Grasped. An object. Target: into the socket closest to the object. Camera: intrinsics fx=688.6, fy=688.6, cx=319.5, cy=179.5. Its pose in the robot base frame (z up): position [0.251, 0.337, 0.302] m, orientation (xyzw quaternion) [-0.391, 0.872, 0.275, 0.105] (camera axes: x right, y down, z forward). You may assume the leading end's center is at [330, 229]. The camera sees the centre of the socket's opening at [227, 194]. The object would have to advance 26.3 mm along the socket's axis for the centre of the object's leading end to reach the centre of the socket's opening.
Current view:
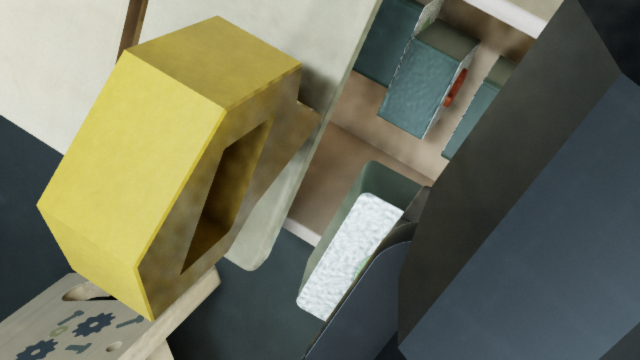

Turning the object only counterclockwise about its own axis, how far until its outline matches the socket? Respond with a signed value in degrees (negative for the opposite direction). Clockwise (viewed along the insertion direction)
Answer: 9
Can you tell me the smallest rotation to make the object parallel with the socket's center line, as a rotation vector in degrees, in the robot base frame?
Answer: [-5, 12, 4]
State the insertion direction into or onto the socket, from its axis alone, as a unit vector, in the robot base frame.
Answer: [0.94, 0.35, 0.00]
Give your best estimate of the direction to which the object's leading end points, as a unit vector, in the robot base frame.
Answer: [0.94, 0.27, 0.23]
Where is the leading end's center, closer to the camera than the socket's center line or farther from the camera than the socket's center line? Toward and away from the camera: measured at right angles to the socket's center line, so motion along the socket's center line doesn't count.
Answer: Farther
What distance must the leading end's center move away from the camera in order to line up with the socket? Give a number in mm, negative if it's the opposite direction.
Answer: -5
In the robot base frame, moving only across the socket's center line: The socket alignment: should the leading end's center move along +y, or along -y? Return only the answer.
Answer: +y
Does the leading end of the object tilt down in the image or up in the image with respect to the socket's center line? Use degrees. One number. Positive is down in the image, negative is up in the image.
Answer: 4
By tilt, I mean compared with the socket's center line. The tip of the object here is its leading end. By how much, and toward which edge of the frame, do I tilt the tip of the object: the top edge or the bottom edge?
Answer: 4° toward the top edge
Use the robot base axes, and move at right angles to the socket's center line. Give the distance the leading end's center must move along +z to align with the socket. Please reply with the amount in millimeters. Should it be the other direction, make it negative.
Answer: 8
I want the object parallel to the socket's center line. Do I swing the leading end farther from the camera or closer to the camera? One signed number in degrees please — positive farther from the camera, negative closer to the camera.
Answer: 13
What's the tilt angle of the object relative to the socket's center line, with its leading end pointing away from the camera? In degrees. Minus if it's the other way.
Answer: -13
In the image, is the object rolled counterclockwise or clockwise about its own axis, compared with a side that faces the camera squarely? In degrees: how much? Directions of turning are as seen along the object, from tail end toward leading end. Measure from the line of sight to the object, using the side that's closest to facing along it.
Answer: 27 degrees counterclockwise
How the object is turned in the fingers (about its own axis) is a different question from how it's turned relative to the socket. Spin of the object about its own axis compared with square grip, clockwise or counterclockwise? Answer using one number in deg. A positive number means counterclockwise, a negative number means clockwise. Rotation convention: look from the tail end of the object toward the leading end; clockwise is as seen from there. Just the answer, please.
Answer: -9
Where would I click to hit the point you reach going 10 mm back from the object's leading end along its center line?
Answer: [365, 246]
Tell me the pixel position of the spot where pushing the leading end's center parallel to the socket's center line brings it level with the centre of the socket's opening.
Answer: [244, 176]
